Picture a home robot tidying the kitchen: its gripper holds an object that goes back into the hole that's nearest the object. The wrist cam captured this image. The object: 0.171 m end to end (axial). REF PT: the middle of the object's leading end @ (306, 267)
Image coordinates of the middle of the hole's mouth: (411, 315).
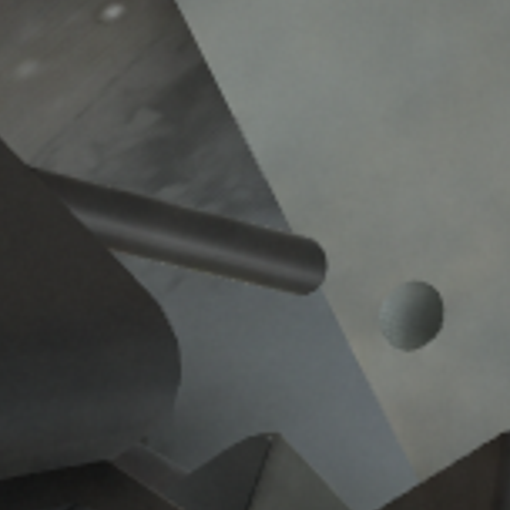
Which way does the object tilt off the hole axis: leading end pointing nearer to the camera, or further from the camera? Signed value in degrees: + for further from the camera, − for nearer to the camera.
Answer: 2

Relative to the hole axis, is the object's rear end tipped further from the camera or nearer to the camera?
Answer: nearer

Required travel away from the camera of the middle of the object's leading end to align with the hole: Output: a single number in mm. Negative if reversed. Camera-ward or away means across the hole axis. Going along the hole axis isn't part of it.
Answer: -2
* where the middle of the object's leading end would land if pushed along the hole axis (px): (396, 304)
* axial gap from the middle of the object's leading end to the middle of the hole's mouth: 12 mm
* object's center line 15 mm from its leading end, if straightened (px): (182, 217)
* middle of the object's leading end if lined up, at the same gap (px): (320, 278)

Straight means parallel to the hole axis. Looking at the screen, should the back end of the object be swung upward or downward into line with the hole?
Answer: upward

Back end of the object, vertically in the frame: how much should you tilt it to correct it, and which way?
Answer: 4°, up
